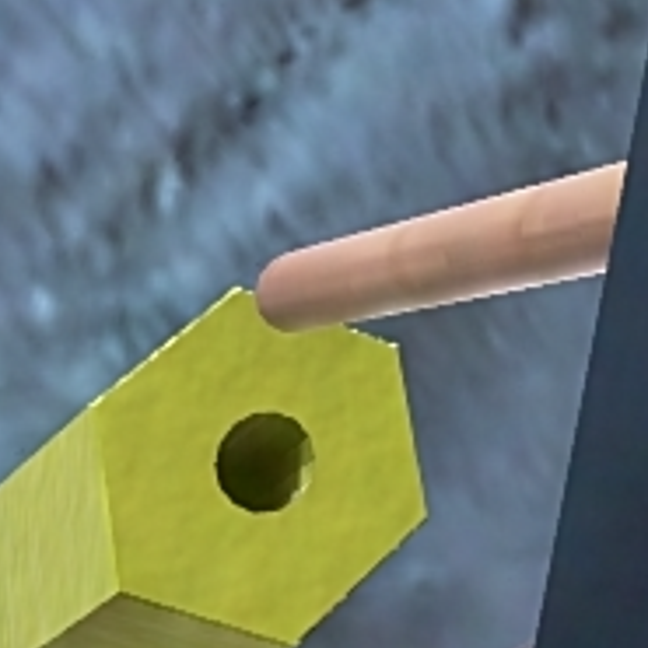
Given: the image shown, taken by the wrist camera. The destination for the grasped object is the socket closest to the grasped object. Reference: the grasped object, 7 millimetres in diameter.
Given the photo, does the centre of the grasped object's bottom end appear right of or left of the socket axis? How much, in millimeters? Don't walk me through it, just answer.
Left, 7.8 mm
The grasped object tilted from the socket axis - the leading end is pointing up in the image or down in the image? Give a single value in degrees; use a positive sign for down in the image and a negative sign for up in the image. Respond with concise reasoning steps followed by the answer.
Leading end at (293, 292)
50 mm back along its center line: (505, 243)
If it were straight, that would be at (522, 102)
The difference has a component of 135.2 px down in the image
At about 12.95 px/mm, that's 135.2 / 12.95 = 10.4 mm
Its tail end leans asin(10.4 / 50) = 12° that way, so its leading end points up in the image
=> -12
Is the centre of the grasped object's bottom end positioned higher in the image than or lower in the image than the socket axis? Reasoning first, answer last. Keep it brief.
Leading end at (293, 292), socket at (265, 461)
Gap along the axis ≈ 25.1 mm
Pushed straight in, it lands at (202, 369)
Its miss has a component of 79.5 px up in the image
Scale that way ≈ 10.93 px/mm
Offset = 79.5 / 10.93 = 7.3 mm
=> Higher
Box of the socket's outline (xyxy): [215, 411, 314, 513]
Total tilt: 12°
